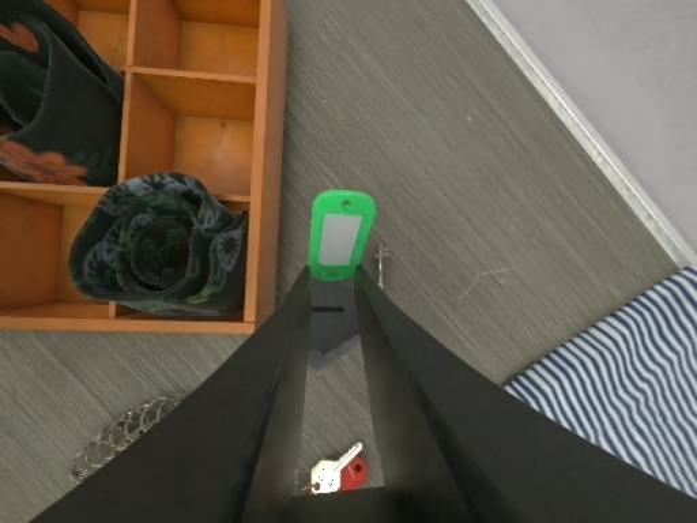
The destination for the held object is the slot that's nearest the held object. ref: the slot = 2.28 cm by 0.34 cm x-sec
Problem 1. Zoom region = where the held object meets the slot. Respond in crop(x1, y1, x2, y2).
crop(230, 140, 420, 330)
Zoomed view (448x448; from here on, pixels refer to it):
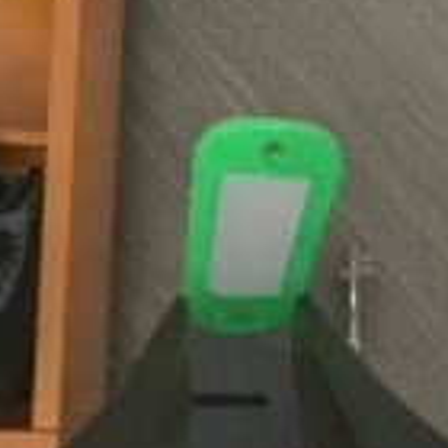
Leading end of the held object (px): (235, 329)
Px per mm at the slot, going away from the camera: 3.9

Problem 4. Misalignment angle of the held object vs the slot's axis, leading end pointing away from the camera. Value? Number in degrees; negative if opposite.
-2

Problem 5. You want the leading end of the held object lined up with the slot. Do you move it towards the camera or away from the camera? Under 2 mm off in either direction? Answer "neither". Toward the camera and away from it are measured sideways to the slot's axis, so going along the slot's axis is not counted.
Towards

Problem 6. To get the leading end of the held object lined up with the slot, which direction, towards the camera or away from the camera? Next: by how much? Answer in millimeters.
3.0 mm towards
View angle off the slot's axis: 27°
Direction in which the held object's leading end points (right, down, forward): [-0.17, 0.63, 0.76]
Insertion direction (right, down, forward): [-0.16, 0.61, 0.78]

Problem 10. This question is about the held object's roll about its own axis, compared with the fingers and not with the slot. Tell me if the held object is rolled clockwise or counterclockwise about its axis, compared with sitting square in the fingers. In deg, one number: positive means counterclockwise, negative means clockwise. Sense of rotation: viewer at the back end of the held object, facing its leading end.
2
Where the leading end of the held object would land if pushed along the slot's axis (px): (224, 389)
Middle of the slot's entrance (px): (219, 400)
